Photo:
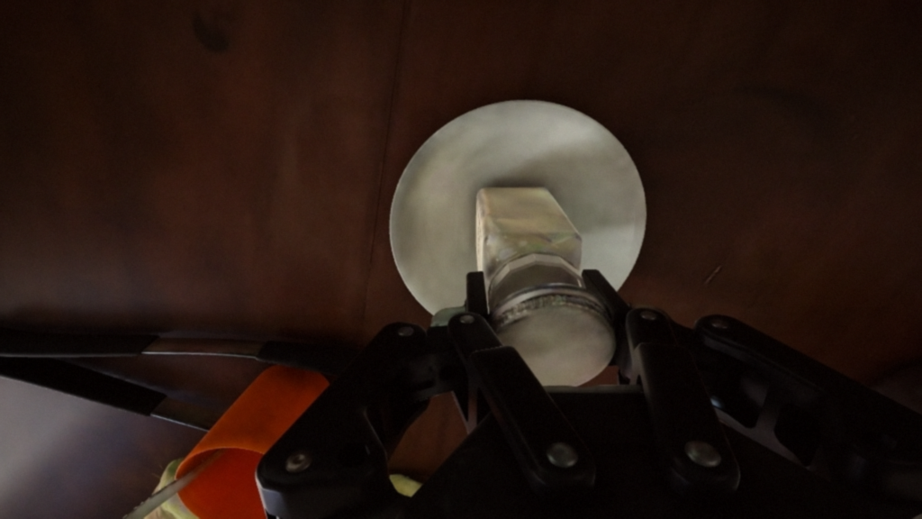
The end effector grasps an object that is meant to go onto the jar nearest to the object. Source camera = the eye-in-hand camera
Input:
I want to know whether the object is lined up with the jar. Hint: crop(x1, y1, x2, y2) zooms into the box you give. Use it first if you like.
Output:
crop(450, 210, 640, 400)
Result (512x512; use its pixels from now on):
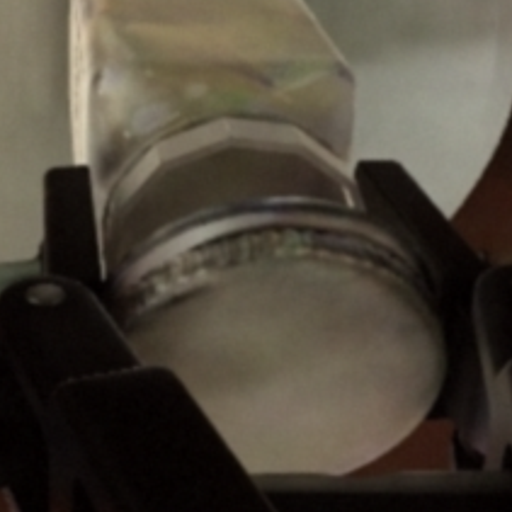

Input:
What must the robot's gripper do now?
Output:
Swing the object's back end 4° to the right and 10° toward the viewer, pivoting on its leading end. Then slide it straight on.

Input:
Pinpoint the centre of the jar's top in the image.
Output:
(239, 258)

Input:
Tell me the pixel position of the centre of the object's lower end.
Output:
(258, 327)

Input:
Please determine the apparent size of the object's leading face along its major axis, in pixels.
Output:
348 px

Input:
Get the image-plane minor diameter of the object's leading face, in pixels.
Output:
244 px

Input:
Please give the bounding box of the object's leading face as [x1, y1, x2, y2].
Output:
[87, 192, 434, 439]

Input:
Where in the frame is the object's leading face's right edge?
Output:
(433, 285)

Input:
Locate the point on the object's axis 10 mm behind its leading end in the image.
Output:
(272, 386)

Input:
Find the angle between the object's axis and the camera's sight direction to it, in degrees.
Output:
46°

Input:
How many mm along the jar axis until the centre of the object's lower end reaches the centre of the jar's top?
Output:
16.2 mm

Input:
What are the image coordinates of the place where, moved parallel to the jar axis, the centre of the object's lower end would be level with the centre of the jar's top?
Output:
(237, 261)
